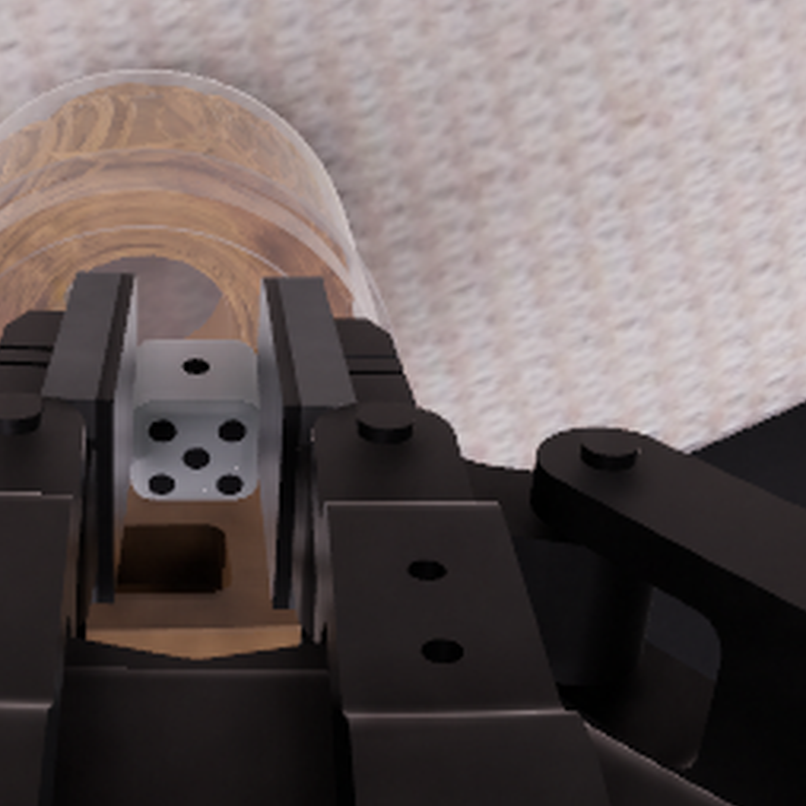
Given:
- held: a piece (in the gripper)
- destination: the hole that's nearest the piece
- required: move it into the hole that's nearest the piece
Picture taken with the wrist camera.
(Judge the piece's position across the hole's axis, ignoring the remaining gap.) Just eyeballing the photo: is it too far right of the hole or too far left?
It's too far right.

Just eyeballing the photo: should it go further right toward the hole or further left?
It should go further left.

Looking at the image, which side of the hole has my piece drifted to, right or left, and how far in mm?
Right, 3.5 mm

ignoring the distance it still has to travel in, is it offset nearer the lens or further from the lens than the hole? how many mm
further from the lens, 4.4 mm

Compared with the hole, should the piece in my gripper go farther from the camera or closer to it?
It should go closer to the camera.

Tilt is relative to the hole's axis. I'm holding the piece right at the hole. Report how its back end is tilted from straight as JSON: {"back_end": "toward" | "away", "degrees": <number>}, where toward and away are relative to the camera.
{"back_end": "toward", "degrees": 10.2}

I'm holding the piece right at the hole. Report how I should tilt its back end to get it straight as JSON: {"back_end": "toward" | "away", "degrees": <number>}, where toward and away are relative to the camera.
{"back_end": "away", "degrees": 10.2}
